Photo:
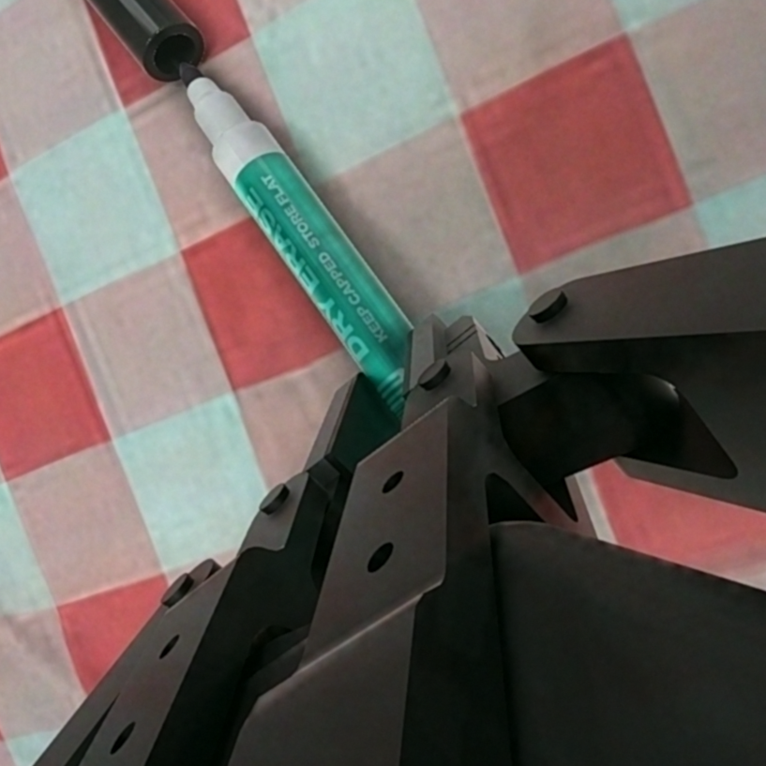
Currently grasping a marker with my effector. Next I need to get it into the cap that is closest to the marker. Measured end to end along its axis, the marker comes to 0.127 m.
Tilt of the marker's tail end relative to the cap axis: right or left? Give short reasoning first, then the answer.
Leading end at (182, 64)
50 mm back along its center line: (294, 220)
If it were straight, that would be at (311, 215)
The difference has a component of 15.8 px left
At about 4.23 px/mm, that's 15.8 / 4.23 = 3.7 mm
Its tail end leans asin(3.7 / 50) = 4° that way, so its leading end points right
Answer: left
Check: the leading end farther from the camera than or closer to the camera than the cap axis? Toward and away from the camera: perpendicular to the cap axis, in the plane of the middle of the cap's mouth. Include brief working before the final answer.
Leading end at (182, 64), cap at (175, 54)
Gap along the axis ≈ 1.7 mm
Pushed straight in, it lands at (178, 59)
Its miss has a component of 5.6 px farther from the camera
Scale that way ≈ 3.2 px/mm
Offset = 5.6 / 3.2 = 1.7 mm
Answer: farther
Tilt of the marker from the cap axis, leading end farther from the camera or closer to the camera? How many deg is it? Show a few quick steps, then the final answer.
Leading end at (182, 64)
50 mm back along its center line: (294, 220)
If it were straight, that would be at (311, 215)
The difference has a component of 6.0 px closer to the camera
At about 1.74 px/mm, that's 6.0 / 1.74 = 3.4 mm
Its tail end leans asin(3.4 / 50) = 4° that way, so its leading end points farther from the camera
Answer: 4 degrees farther
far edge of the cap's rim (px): (186, 67)
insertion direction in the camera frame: [-0.65, -0.76, 0.07]
